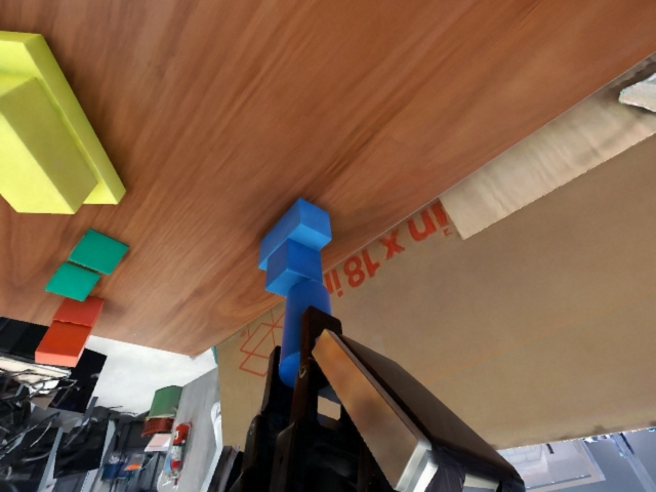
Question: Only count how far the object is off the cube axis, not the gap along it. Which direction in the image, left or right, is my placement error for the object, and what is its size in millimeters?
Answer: Right, 9.7 mm
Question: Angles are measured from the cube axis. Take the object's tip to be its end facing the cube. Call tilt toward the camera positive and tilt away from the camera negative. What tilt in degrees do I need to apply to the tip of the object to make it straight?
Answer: +22°
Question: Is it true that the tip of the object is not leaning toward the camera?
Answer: Yes
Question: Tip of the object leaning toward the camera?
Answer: No
